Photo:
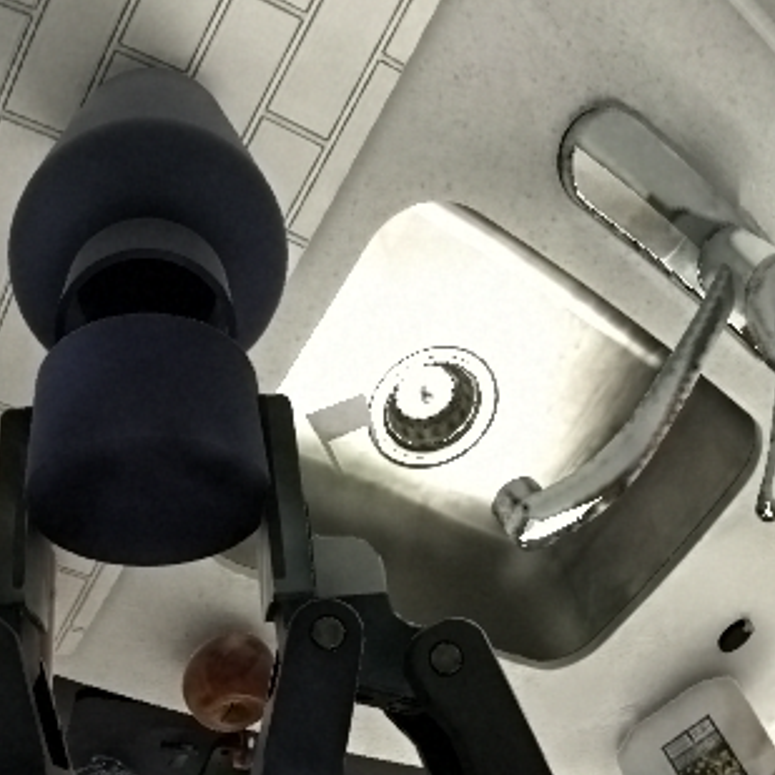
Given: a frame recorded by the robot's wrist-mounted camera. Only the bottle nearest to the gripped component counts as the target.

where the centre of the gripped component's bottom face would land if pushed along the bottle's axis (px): x=147, y=366
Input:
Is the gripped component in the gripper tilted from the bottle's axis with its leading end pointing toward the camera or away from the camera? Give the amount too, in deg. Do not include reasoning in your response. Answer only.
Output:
toward, 20°
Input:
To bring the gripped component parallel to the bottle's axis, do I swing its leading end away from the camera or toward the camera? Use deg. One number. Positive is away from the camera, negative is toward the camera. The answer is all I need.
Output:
20
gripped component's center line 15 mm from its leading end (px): x=147, y=454
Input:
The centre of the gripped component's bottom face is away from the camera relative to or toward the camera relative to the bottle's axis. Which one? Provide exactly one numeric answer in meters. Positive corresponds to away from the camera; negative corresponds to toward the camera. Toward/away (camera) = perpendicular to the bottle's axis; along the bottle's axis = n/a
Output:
0.0069
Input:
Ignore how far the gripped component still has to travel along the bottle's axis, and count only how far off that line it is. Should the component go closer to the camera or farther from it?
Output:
Closer
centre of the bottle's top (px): x=145, y=335
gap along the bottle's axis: 0.0101 m
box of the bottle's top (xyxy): [54, 248, 236, 413]
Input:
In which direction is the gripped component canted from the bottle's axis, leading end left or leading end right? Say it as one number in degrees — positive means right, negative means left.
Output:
-2
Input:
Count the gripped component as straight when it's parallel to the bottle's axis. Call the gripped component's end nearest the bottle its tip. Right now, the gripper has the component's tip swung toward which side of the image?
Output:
Left
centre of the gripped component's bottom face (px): x=146, y=390
